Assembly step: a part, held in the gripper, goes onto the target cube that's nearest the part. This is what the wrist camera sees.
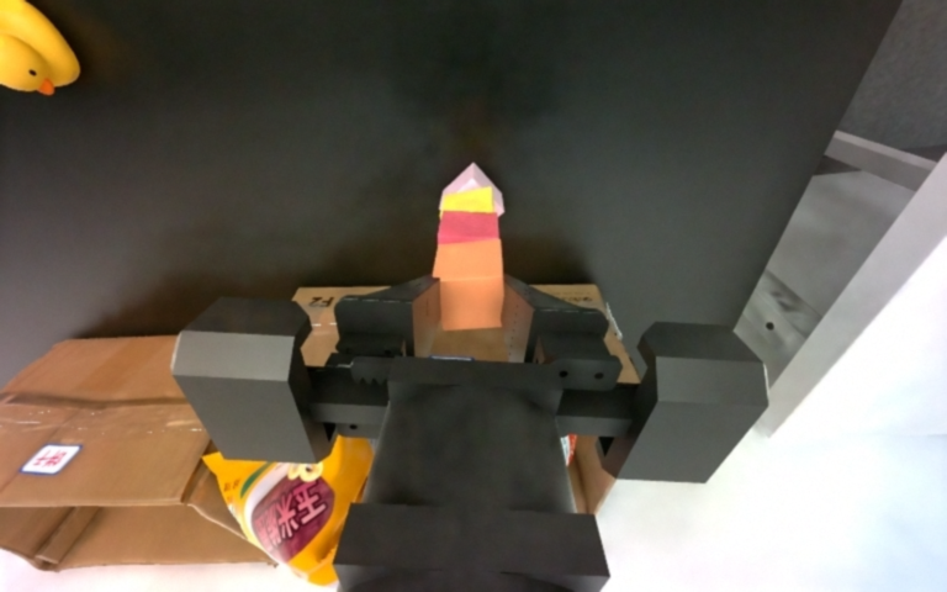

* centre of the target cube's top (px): [467, 264]
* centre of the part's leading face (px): [472, 266]
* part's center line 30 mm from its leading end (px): [471, 299]
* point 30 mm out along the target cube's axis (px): [466, 296]
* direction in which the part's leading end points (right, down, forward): [0.03, -0.65, 0.76]
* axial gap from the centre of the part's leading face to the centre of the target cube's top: 2.1 mm
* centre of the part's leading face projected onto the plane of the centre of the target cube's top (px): [472, 264]
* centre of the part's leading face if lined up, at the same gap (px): [467, 266]
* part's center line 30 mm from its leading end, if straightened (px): [471, 298]

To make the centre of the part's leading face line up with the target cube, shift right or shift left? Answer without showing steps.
left

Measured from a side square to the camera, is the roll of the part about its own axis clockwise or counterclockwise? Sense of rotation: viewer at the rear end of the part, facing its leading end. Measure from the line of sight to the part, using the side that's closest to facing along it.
counterclockwise

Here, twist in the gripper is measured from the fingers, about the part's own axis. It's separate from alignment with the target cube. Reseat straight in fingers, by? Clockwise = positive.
+9.8°

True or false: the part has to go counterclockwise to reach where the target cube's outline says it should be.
False.

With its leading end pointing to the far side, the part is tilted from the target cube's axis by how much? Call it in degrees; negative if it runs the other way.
-1.1
